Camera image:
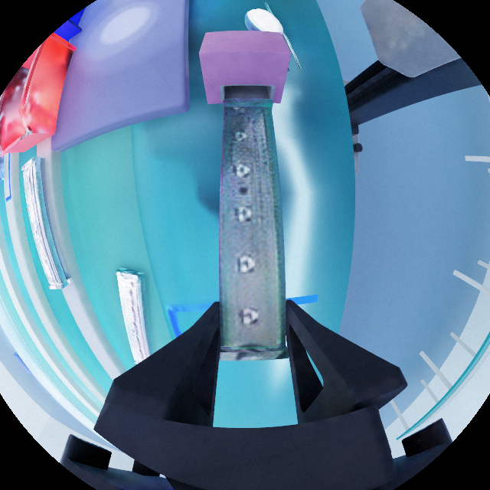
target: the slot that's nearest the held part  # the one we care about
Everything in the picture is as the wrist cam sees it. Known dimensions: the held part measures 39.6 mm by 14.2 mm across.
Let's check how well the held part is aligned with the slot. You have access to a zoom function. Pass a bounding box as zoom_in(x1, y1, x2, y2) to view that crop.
zoom_in(100, 10, 350, 260)
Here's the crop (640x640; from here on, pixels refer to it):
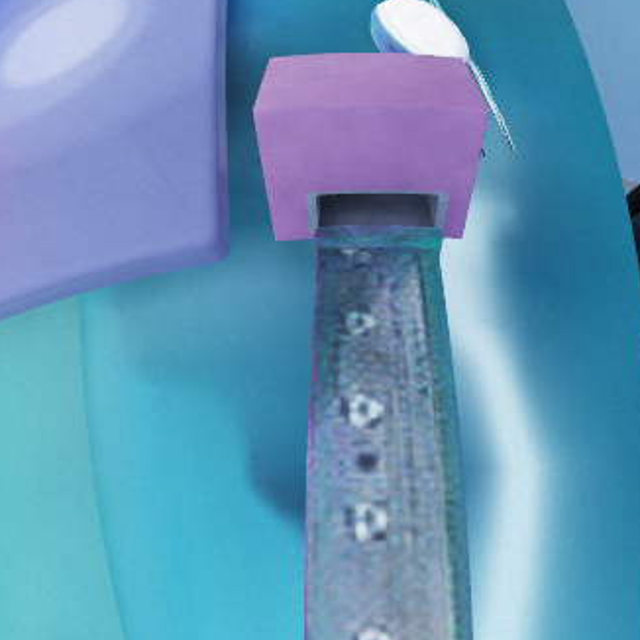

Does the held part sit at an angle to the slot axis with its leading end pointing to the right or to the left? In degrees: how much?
1° right

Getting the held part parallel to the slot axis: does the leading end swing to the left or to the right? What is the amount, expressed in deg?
1° left

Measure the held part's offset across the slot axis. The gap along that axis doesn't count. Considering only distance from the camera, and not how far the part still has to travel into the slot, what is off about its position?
It is too close to the camera

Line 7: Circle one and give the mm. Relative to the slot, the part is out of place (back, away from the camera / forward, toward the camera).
Forward, toward the camera, 3 mm

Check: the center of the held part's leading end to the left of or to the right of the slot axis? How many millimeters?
0 mm
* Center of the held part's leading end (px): (378, 240)
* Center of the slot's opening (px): (377, 210)
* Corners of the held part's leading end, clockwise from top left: (315, 225), (441, 226), (437, 256), (318, 256)
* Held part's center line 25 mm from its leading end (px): (380, 290)
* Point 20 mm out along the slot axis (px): (379, 244)
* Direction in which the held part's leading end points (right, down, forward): [-0.01, -0.99, 0.16]
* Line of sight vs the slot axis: 37°
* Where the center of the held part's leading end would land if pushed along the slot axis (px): (375, 205)
